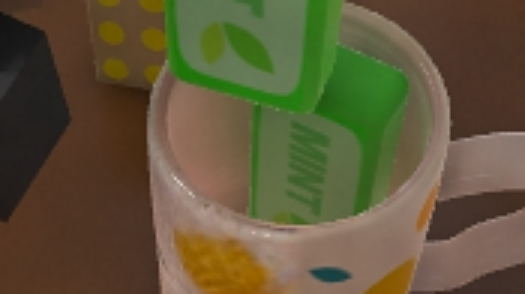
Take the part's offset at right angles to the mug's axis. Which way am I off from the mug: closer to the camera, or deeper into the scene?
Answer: Deeper into the scene.
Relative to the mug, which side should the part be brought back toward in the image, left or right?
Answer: Right
